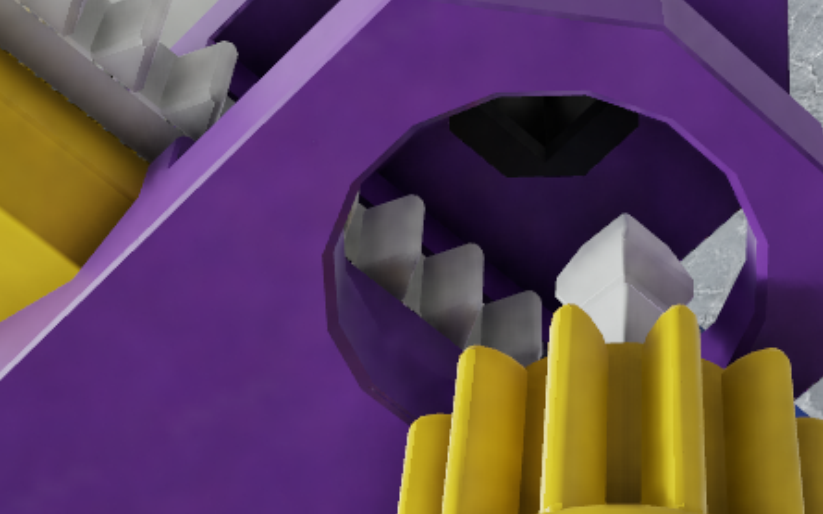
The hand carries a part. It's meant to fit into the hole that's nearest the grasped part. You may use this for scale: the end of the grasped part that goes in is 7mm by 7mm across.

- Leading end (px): (625, 245)
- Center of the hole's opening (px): (542, 92)
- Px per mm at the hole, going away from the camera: 11.2
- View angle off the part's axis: 37.4°
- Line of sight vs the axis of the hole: 27.9°
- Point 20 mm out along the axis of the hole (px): (546, 226)
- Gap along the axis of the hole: 19.6 mm
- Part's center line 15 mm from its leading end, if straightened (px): (636, 369)
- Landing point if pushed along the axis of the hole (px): (613, 113)

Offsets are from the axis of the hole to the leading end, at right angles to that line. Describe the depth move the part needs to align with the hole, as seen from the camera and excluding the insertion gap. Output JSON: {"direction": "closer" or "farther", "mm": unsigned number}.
{"direction": "closer", "mm": 2.3}

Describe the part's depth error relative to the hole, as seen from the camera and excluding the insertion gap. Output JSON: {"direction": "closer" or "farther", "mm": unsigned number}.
{"direction": "farther", "mm": 2.3}

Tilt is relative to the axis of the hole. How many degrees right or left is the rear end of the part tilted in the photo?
3.2° left.

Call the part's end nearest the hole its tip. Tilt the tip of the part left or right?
Left

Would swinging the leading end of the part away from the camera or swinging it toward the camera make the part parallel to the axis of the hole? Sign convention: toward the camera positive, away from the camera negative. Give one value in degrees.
-5.3

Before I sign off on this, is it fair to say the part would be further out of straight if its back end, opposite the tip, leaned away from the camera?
Yes
